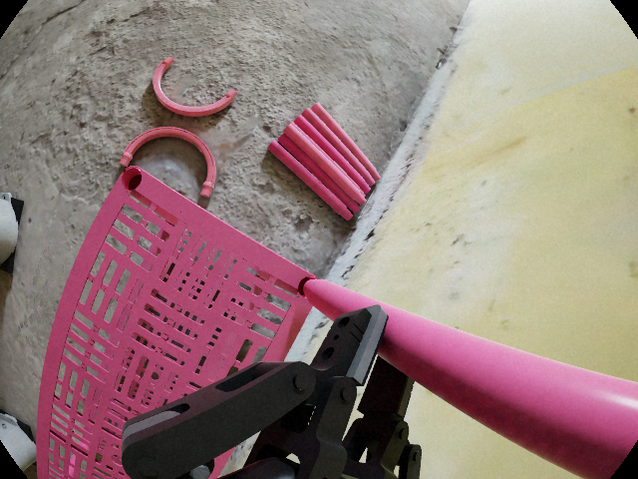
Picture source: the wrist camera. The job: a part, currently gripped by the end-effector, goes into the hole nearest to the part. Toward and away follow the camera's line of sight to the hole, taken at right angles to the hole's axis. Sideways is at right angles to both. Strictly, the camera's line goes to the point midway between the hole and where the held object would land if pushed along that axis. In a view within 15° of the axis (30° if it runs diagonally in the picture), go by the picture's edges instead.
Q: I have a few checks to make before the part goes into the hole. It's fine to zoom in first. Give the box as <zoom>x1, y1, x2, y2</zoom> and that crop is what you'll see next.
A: <zoom>260, 240, 360, 340</zoom>
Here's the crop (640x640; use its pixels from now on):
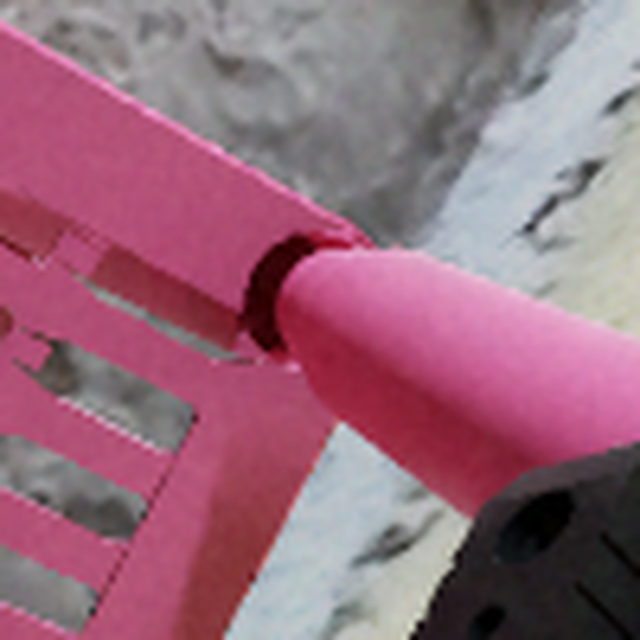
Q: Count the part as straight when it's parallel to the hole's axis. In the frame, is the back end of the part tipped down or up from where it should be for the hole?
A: down
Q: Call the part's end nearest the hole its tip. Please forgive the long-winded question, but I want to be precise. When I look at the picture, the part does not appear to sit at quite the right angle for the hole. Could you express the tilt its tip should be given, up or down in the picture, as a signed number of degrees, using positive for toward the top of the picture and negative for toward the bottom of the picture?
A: -4.0°
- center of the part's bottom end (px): x=336, y=309
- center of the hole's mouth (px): x=311, y=301
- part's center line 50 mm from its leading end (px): x=457, y=379
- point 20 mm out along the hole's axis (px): x=359, y=317
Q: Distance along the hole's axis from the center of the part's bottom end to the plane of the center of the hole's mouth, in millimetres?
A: Unclear from this far: probably 0 to 23 mm. A closer look would settle it.
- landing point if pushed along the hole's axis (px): x=315, y=302
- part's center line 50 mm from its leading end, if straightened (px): x=483, y=356
